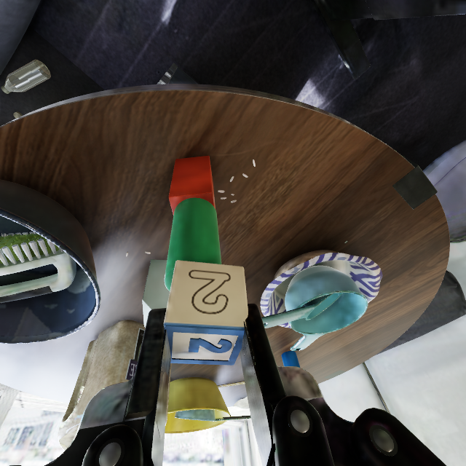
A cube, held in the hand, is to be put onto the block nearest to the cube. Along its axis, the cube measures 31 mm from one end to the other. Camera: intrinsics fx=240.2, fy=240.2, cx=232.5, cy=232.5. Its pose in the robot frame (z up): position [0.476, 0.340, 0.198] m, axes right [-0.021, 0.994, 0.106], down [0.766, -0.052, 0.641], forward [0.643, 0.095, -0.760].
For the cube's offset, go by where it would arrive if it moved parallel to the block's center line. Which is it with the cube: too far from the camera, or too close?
Too close to the camera, 3 mm.

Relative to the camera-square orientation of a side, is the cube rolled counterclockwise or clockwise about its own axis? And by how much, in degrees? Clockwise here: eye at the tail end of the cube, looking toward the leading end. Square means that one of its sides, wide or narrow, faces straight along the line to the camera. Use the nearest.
5° clockwise

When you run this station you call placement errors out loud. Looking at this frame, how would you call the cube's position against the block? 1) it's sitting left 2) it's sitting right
2

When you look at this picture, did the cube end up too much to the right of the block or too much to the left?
right

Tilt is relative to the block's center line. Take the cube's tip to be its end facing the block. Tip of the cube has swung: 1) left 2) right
2

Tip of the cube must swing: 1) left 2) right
1

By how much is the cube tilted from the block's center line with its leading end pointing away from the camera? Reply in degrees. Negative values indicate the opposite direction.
0

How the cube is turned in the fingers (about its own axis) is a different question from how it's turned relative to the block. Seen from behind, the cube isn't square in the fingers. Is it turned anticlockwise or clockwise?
clockwise

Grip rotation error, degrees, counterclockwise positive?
-6°

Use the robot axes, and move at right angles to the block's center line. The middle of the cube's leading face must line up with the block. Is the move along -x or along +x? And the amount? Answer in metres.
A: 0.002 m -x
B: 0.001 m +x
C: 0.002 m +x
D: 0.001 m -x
C

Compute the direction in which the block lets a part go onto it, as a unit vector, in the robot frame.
[0.00, 0.00, -1.00]

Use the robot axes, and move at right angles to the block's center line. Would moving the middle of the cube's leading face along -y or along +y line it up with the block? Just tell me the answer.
-y

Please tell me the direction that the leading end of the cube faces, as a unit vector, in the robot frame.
[0.00, 0.07, -1.00]

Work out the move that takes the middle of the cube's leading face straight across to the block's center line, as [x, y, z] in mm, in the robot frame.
[2.2, -6.3, 0.0]
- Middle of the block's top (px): (194,283)
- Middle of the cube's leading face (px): (206,283)
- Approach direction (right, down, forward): [-0.11, -0.64, 0.76]
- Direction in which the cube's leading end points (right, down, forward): [-0.04, -0.64, 0.77]
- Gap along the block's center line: 0.002 m
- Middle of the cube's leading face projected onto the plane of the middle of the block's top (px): (206,279)
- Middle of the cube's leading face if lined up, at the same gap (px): (194,287)
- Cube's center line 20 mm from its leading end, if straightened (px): (207,321)
